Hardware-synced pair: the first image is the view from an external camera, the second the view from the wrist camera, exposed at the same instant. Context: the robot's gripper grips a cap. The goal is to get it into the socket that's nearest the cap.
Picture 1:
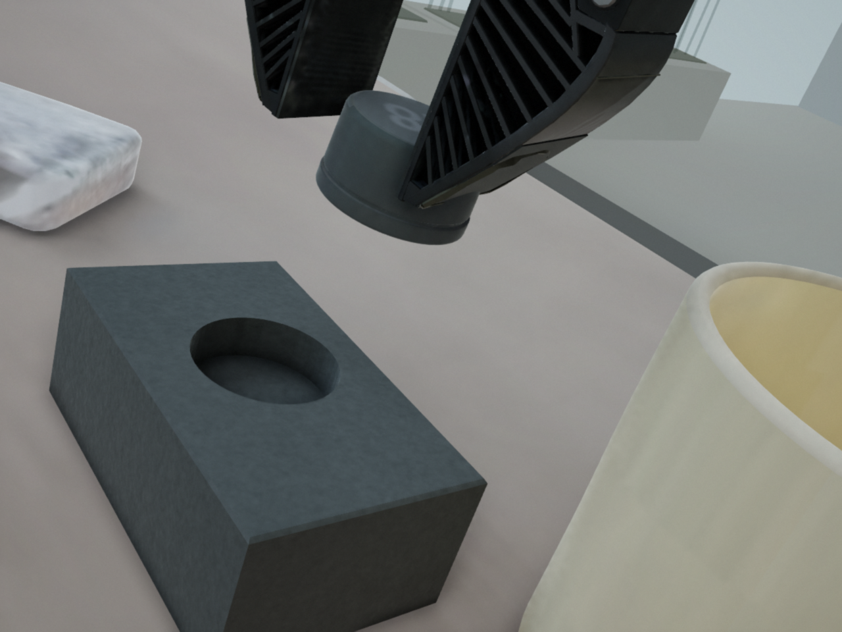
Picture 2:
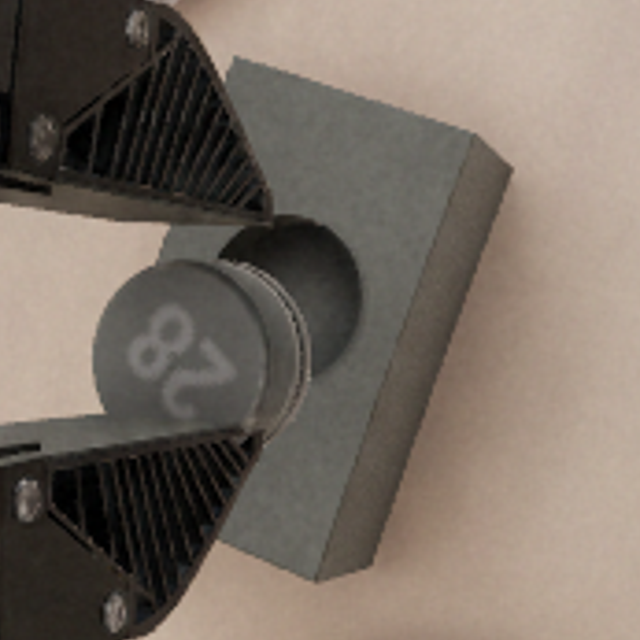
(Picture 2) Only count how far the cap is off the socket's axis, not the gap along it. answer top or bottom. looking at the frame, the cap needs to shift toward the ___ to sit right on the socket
top
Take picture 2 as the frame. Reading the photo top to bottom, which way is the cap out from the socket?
Toward the bottom
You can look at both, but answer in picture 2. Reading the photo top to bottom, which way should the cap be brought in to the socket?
Toward the top
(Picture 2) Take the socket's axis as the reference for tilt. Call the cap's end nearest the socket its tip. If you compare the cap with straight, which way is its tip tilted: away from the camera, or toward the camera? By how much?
Away from the camera, 2 degrees
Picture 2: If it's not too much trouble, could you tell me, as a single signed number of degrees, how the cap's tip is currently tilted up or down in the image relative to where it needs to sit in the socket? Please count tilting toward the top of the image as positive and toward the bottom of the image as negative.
+4°
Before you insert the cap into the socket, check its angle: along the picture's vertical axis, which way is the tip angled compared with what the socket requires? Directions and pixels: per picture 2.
Up
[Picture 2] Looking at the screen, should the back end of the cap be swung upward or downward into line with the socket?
upward
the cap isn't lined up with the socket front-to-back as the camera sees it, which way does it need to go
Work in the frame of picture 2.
back, away from the camera
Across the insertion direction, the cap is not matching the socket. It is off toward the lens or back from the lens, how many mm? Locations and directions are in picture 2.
Toward the lens, 9 mm.
